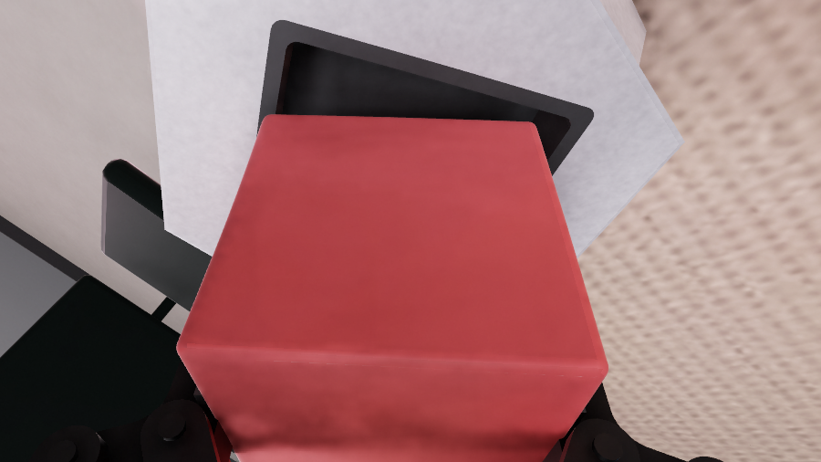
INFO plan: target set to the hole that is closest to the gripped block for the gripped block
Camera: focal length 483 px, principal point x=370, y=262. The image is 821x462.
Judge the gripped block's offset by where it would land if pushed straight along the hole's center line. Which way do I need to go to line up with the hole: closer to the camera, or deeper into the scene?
Closer to the camera.
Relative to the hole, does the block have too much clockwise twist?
No.
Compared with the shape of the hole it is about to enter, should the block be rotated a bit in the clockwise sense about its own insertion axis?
Yes
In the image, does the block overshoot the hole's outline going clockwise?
No.
